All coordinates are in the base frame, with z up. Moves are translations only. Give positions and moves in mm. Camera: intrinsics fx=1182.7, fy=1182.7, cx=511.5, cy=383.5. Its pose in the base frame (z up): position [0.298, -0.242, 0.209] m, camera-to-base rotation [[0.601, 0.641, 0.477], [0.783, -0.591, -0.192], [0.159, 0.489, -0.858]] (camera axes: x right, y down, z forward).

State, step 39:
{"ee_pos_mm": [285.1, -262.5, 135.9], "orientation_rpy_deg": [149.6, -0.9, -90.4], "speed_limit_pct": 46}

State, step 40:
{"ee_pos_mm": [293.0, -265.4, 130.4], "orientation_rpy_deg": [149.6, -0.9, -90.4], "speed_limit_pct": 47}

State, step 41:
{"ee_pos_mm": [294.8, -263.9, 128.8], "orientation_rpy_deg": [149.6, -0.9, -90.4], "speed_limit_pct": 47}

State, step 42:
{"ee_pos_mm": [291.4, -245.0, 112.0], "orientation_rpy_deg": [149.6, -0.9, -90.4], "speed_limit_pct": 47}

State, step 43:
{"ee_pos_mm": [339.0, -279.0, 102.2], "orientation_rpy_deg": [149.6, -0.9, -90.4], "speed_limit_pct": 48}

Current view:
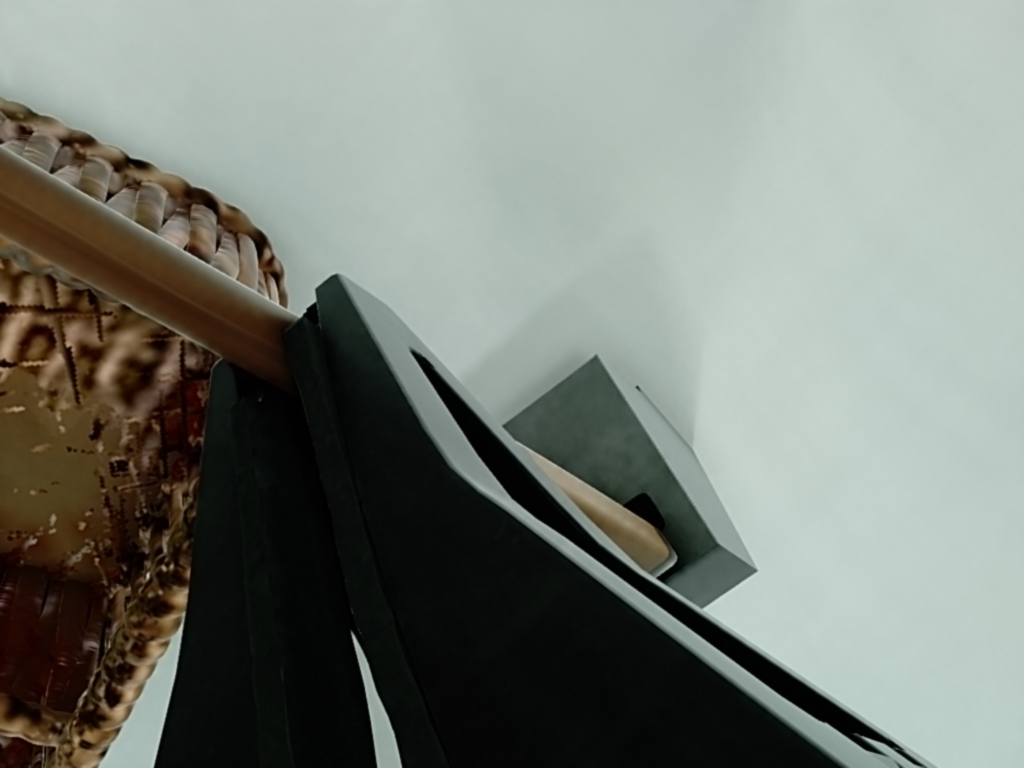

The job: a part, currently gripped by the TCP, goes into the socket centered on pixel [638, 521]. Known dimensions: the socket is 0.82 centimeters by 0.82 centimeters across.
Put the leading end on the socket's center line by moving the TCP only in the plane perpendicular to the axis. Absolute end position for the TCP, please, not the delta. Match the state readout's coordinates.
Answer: [335.0, -278.6, 95.0]
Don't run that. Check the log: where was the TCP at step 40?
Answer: [293.0, -265.4, 130.4]
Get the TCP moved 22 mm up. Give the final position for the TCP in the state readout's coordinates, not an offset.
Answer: [339.0, -279.0, 124.2]
